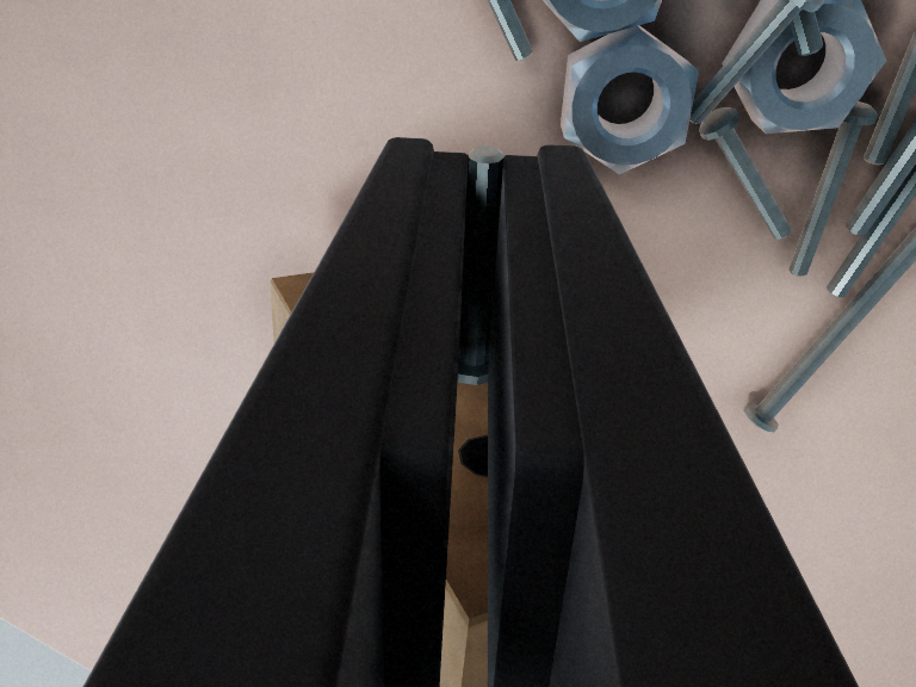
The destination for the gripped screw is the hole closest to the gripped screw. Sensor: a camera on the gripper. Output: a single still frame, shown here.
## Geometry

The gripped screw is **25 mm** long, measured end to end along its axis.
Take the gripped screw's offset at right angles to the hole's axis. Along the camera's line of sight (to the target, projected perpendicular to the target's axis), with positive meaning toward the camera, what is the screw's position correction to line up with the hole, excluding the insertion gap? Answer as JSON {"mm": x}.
{"mm": -1.7}

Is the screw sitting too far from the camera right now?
No

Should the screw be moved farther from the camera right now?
Yes

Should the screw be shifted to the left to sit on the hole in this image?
No

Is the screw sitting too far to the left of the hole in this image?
Yes

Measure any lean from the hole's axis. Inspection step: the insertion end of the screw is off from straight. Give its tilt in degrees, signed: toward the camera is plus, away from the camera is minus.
-8°

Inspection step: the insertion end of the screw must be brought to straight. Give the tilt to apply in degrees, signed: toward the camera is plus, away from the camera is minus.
8°
